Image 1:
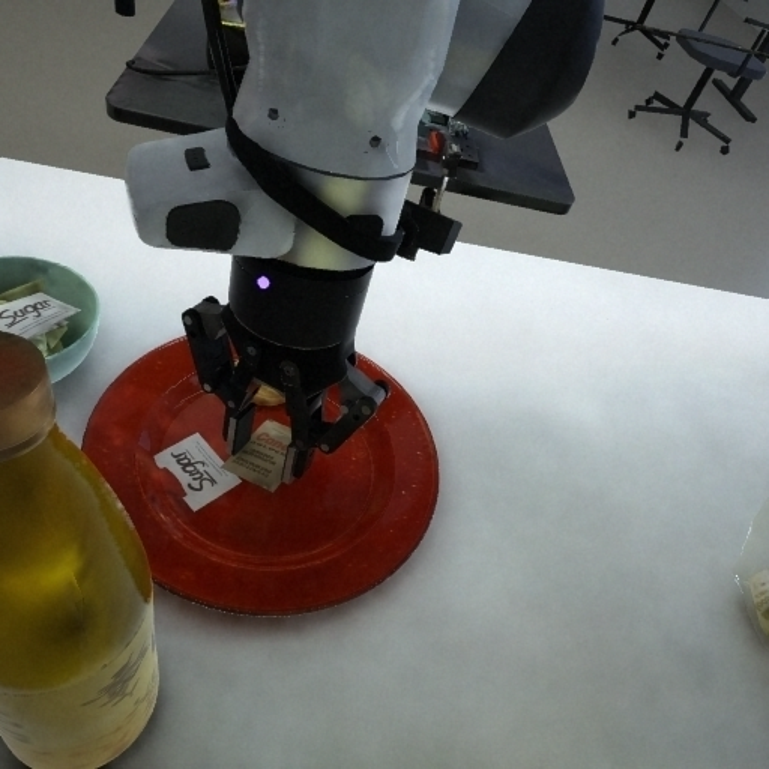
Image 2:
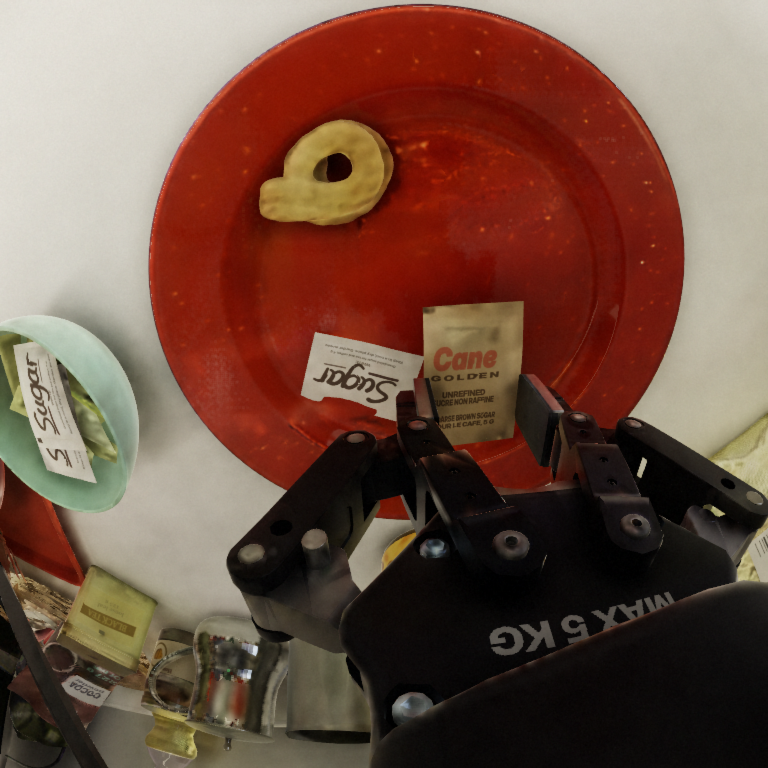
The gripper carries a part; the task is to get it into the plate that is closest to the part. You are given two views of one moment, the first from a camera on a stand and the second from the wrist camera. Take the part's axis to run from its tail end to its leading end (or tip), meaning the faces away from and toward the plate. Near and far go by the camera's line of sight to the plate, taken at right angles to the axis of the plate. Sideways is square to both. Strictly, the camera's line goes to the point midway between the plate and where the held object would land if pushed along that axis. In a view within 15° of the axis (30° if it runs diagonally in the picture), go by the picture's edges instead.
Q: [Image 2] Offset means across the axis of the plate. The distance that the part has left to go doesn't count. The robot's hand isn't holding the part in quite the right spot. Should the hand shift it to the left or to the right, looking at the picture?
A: It should shift it to the left.
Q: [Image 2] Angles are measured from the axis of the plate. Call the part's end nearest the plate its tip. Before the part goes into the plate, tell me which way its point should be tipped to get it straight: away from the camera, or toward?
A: Toward
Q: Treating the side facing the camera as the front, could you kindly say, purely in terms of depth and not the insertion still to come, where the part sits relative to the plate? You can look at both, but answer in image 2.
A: Behind it
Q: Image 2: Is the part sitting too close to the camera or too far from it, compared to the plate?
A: Too far
